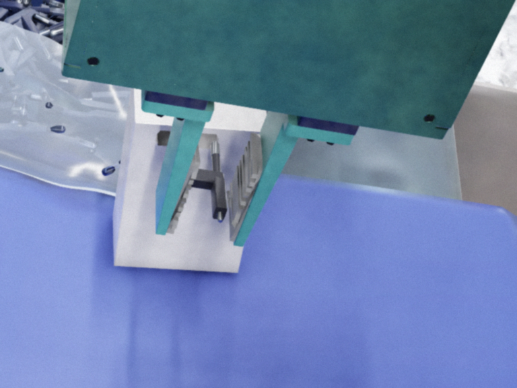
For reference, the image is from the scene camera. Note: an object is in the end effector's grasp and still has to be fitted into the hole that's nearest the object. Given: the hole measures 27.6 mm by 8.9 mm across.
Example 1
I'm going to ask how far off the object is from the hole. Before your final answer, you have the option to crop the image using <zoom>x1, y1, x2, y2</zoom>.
<zoom>120, 70, 290, 240</zoom>
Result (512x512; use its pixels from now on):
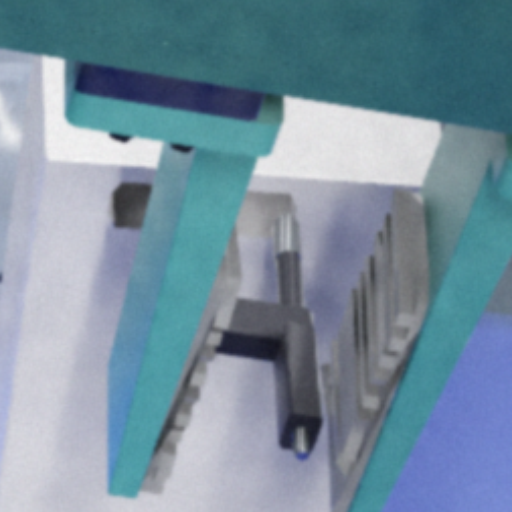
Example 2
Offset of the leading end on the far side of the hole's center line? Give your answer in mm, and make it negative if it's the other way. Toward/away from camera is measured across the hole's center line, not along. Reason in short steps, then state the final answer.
Leading end at (223, 209), hole at (202, 210)
Gap along the axis ≈ 2.8 mm
Pushed straight in, it lands at (222, 196)
Its miss has a component of 12.6 px nearer to the camera
Scale that way ≈ 5.11 px/mm
Offset = 12.6 / 5.11 = 2.5 mm
Answer: -2.5
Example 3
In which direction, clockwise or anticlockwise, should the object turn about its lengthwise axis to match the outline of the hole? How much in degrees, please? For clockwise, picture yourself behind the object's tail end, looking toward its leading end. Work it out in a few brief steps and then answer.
Across its leading end, its midline runs from (148, 197) to (297, 220)
Matched to the hole, that would run from (146, 203) to (299, 215)
So it's rolled about 6° clockwise
Answer: 6 deg anticlockwise
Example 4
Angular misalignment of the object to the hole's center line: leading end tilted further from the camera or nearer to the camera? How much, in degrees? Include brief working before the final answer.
If it were straight, the object would be seen about 42° from end-on
It's seen about 42° from end-on
Its tail end leans 42 - 42 = 0°
Answer: 0 deg
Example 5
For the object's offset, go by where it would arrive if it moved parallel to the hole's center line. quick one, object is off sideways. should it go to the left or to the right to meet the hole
to the left
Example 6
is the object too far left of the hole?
no
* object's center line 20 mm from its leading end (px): (228, 303)
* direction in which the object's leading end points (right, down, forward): [-0.07, -0.69, 0.72]
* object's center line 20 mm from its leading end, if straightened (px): (230, 302)
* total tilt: 1 deg
